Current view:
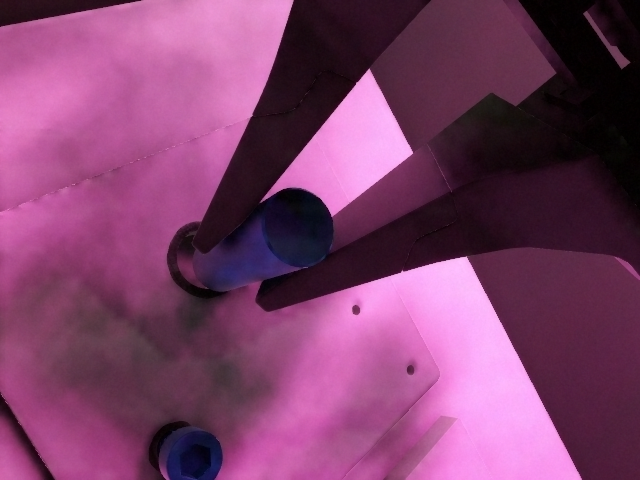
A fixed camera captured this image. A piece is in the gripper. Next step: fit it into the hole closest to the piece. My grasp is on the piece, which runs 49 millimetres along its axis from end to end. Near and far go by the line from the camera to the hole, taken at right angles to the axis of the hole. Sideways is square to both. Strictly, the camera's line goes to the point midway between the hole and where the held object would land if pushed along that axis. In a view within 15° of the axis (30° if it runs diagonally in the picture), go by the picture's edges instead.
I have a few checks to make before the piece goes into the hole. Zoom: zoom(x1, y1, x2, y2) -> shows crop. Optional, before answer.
zoom(120, 140, 350, 370)
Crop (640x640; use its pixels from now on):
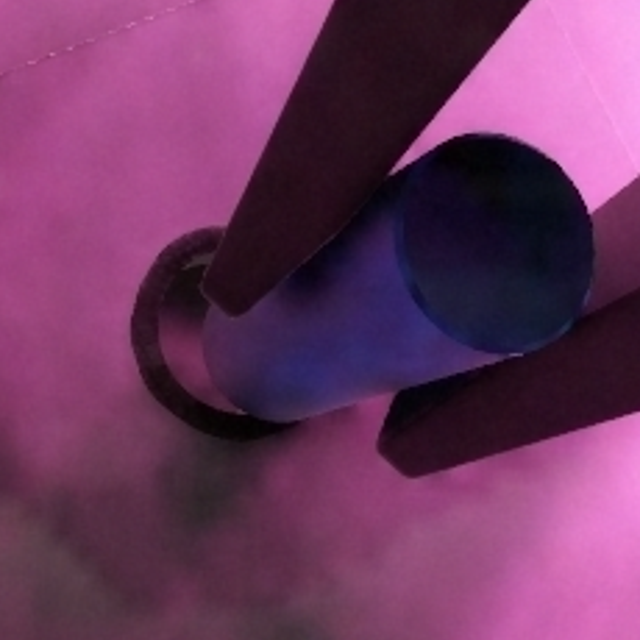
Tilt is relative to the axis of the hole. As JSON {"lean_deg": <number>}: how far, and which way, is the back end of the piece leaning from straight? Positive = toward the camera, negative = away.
{"lean_deg": 2}
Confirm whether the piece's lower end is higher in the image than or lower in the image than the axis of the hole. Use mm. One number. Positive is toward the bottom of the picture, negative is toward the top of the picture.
2.9
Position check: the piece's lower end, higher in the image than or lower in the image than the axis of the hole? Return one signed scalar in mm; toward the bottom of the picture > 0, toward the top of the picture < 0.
2.9
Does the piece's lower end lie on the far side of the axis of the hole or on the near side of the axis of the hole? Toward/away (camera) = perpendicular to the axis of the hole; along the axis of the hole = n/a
Far side
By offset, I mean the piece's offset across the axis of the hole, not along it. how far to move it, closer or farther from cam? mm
closer, 2.0 mm
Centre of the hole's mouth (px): x=243, y=329
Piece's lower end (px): x=279, y=343
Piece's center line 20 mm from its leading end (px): x=350, y=310
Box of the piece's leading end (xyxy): [200, 265, 353, 422]
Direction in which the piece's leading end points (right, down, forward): [-0.49, 0.19, 0.85]
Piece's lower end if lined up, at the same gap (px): x=249, y=326
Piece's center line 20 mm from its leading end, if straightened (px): x=355, y=307
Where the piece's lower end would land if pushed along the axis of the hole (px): x=273, y=346
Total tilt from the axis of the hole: 2°
